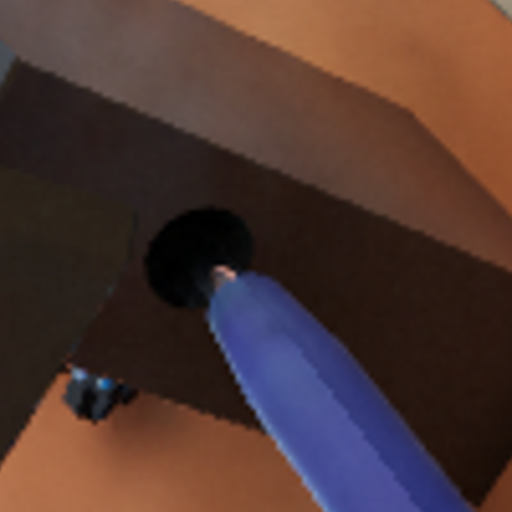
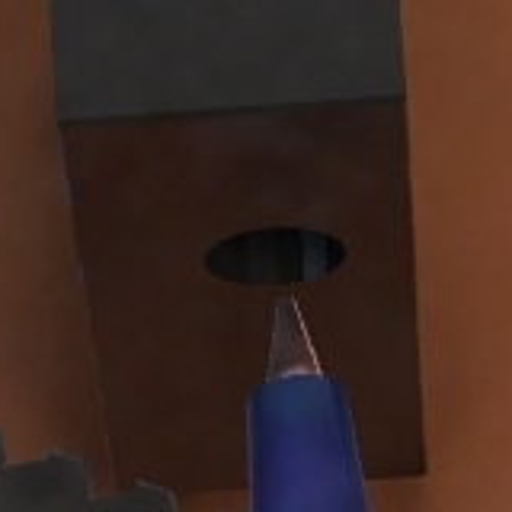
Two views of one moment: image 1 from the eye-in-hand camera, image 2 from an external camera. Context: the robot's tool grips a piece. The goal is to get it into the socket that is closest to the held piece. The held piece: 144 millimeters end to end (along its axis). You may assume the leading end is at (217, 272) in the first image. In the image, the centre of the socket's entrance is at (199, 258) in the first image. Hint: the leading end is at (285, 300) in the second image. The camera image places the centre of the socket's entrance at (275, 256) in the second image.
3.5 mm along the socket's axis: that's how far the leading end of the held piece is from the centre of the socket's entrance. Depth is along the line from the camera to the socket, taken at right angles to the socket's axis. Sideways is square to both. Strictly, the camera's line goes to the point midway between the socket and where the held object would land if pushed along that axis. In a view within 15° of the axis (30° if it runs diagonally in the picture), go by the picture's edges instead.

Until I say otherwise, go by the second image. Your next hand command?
Tilt the piece's back end 3 degrees to the left and 5 degrees further from the camera, pivoting on its leading end. Shift the piece 0.5 mm to the left. Then guide it straight in.
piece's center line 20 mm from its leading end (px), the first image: (296, 369)
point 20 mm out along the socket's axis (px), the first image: (286, 369)
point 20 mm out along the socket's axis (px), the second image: (292, 509)
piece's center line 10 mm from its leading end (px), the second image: (300, 421)
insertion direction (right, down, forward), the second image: [-0.08, -0.91, 0.40]
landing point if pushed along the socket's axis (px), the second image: (282, 256)
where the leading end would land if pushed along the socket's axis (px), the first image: (202, 253)
